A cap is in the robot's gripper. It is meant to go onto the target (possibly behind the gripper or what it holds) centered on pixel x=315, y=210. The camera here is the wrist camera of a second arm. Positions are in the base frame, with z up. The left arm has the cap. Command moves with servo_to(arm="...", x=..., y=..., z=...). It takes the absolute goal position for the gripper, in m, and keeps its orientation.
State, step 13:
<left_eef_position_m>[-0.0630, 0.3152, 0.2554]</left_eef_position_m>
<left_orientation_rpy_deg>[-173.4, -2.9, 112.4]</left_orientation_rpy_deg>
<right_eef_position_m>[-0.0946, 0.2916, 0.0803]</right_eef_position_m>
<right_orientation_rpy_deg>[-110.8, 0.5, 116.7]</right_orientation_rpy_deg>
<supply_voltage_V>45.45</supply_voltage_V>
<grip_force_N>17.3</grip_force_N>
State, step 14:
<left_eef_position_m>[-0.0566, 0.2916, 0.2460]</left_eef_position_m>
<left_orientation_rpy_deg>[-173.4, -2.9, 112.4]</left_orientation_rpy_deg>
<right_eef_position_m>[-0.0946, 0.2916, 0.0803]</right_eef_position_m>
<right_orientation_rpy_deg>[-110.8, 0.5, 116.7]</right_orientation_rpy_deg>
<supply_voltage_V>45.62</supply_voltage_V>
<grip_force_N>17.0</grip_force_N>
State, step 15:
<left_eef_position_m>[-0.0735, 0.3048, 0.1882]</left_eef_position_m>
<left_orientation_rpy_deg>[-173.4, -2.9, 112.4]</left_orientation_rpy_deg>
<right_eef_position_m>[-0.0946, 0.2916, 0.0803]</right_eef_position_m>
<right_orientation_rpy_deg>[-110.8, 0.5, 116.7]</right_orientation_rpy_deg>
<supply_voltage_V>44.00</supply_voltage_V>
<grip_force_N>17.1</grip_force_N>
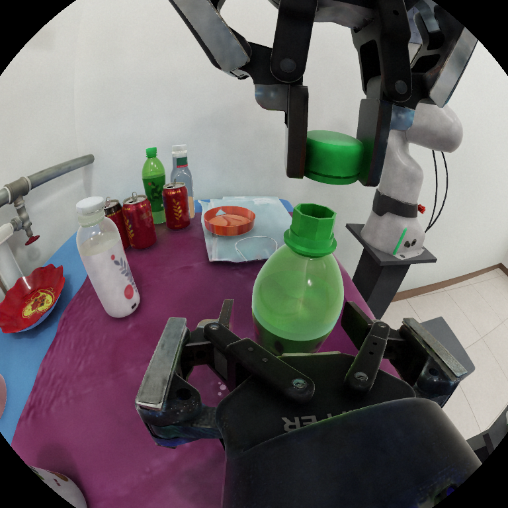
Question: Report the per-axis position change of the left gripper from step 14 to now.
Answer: [-0.0169, 0.0132, -0.0578]
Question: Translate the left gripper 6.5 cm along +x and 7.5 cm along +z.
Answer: servo_to(arm="left", x=-0.0085, y=0.3048, z=0.2632)
